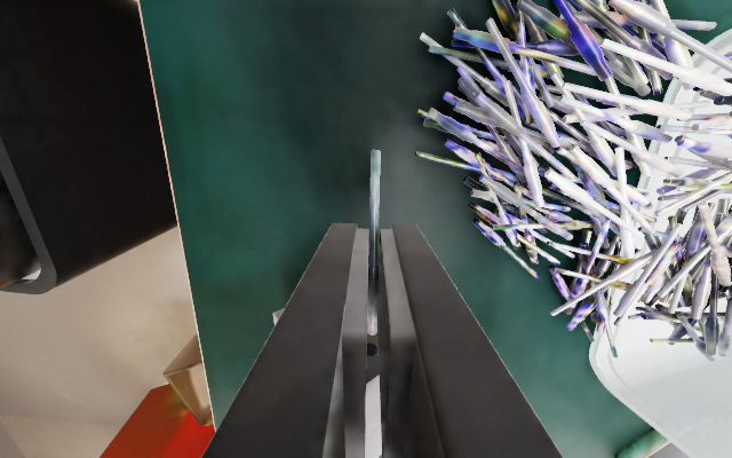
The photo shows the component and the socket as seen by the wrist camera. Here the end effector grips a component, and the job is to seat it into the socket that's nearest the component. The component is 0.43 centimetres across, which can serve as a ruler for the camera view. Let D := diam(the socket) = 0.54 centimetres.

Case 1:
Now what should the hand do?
Tilt the component's back end 4 degrees toward the viewer, pivoting on its leading end. Shift the component 9 mm away from the viewer. Then push it straight in.
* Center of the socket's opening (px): [370, 349]
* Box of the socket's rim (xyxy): [362, 343, 377, 355]
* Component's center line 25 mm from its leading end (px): [373, 254]
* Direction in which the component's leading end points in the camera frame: [-0.01, 0.95, 0.31]
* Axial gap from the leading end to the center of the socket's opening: 16 mm
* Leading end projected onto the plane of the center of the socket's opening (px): [370, 371]
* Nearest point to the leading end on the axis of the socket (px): [371, 312]
